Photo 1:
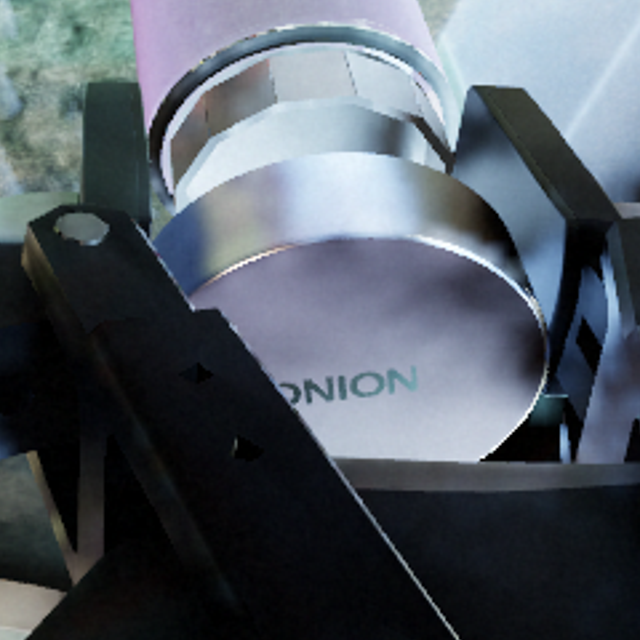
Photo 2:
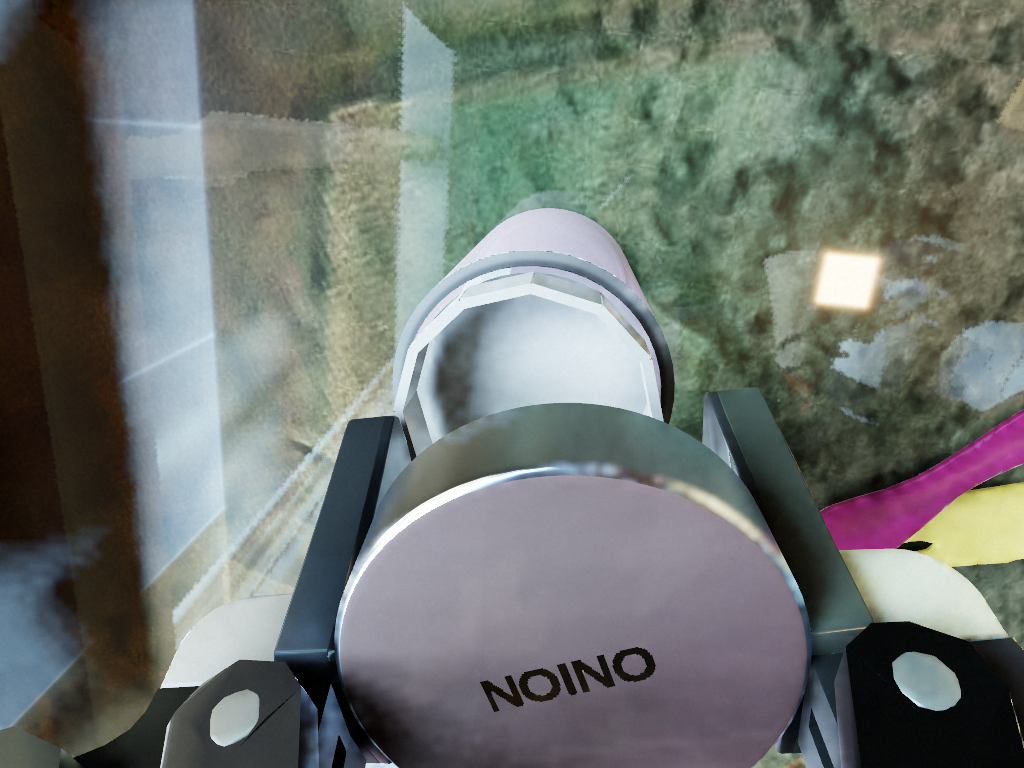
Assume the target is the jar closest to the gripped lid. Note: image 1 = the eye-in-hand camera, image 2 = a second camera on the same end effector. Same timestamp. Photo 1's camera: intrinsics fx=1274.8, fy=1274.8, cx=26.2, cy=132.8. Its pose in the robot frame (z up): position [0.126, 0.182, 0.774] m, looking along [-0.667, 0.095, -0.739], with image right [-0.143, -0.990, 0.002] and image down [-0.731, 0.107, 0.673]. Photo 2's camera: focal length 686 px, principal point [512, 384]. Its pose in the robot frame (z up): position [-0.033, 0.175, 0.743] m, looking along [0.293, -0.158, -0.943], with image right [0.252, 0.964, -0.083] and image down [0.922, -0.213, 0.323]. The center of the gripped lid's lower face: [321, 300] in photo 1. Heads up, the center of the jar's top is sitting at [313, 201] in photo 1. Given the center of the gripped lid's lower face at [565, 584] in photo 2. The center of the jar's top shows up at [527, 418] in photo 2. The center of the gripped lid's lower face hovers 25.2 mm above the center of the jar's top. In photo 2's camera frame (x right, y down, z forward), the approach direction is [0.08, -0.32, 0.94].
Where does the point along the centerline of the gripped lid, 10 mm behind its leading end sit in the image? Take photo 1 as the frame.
[336, 366]

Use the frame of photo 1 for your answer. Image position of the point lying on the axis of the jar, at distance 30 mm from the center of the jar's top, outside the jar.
[356, 386]

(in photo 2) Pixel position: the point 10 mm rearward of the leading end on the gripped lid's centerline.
[567, 654]

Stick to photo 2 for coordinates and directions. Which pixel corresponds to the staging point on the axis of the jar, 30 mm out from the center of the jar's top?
[507, 532]

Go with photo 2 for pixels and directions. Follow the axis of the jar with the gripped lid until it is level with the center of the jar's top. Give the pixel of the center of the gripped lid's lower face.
[567, 478]

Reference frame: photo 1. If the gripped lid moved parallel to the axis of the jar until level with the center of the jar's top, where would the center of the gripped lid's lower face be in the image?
[287, 149]

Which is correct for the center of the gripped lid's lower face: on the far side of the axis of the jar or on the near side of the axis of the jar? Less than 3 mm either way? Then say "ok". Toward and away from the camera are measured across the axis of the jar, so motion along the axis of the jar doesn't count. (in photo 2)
far side

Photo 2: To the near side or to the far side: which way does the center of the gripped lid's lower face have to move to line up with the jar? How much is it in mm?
near side, 8.6 mm

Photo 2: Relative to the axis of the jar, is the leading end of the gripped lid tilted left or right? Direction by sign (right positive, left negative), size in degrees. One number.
-2

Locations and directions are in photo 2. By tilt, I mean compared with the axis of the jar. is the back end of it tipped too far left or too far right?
right

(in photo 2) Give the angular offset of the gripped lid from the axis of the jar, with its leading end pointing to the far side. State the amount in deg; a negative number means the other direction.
-4

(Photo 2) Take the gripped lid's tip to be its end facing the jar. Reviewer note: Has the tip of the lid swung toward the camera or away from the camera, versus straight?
The tip has swung 4° toward the camera.

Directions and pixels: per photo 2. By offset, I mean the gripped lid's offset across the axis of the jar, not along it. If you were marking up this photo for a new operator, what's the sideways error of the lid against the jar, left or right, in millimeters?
Right, 6.3 mm
